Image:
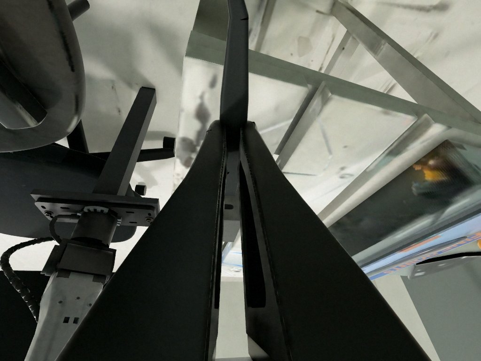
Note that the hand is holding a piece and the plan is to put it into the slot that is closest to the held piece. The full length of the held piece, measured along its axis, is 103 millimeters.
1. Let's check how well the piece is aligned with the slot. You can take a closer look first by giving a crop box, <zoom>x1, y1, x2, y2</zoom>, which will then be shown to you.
<zoom>190, 140, 290, 240</zoom>
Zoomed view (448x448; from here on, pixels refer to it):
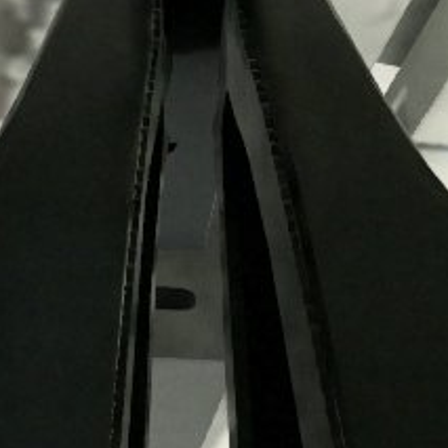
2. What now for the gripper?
Swing the piece's back end 6° to the right and 11° away from the viewer, pivoting on its leading end. Move the piece 4 mm toward the viewer. Then push it straight in.
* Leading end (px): (177, 243)
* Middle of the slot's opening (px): (158, 297)
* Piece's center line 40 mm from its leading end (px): (185, 47)
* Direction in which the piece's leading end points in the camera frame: [-0.06, 0.51, 0.86]
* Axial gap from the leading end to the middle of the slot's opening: 7 mm
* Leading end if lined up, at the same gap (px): (167, 265)
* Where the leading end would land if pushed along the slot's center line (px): (168, 275)
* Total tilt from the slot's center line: 12°
